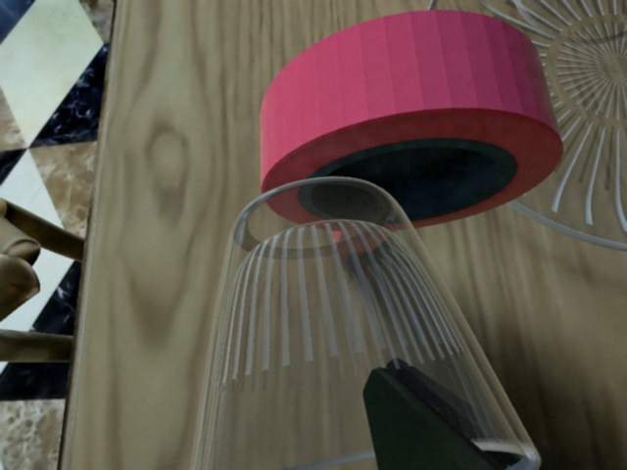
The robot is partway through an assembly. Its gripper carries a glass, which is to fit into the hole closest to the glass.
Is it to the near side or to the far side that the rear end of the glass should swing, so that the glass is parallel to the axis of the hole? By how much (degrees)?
Far side, 8°

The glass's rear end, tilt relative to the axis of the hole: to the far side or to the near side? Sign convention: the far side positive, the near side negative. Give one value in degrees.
-8

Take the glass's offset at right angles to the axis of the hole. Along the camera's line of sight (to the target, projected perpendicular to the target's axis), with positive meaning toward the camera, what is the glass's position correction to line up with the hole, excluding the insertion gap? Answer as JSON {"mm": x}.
{"mm": -7.8}

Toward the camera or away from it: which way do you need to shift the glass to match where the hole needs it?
Away

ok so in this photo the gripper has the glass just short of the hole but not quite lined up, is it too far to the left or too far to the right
too far to the left

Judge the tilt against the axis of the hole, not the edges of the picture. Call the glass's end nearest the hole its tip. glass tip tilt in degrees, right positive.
-7

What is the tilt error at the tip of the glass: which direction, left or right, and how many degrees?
Left, 7°

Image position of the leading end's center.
(314, 220)

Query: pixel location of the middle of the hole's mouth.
(401, 192)

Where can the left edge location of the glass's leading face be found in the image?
(238, 236)

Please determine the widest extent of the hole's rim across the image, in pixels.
191 px

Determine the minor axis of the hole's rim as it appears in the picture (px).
69 px

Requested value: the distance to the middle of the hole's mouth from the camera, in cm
14.5 cm

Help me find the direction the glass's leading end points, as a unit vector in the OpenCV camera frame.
[-0.15, -0.89, 0.42]

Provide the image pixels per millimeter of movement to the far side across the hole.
1.0

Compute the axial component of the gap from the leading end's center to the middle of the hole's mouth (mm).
10.3 mm

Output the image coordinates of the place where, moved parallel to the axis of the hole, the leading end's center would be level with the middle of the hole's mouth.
(313, 193)
